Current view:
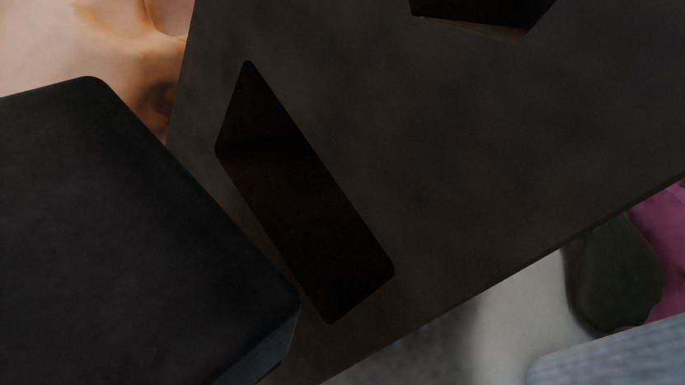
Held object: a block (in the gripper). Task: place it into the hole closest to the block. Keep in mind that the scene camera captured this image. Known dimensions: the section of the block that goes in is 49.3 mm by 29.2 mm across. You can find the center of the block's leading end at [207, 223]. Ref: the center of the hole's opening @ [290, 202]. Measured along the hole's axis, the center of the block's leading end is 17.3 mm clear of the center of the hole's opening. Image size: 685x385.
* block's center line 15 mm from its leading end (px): [113, 276]
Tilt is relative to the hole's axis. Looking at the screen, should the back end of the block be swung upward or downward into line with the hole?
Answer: upward
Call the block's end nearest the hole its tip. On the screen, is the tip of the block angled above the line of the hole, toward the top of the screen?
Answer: Yes
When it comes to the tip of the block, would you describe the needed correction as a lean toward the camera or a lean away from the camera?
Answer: Away
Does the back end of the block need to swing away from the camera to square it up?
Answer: No
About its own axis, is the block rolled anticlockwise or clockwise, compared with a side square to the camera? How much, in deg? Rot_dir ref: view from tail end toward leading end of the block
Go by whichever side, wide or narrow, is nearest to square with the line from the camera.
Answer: 27.9° anticlockwise
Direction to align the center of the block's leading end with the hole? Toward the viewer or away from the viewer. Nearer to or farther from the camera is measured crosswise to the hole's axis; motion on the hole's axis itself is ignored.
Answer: away
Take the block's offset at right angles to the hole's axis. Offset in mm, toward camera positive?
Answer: 1.1 mm
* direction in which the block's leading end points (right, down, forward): [0.61, -0.51, 0.60]
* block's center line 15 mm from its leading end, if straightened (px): [103, 257]
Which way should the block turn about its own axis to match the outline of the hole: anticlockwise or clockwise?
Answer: clockwise
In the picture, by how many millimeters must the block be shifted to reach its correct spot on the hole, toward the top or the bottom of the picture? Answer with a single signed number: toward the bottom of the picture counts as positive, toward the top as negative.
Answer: +1.1 mm
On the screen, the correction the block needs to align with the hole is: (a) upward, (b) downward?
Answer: (b) downward
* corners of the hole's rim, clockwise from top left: [246, 53], [399, 272], [328, 327], [212, 151]
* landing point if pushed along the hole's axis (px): [291, 196]
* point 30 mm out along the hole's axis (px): [123, 259]
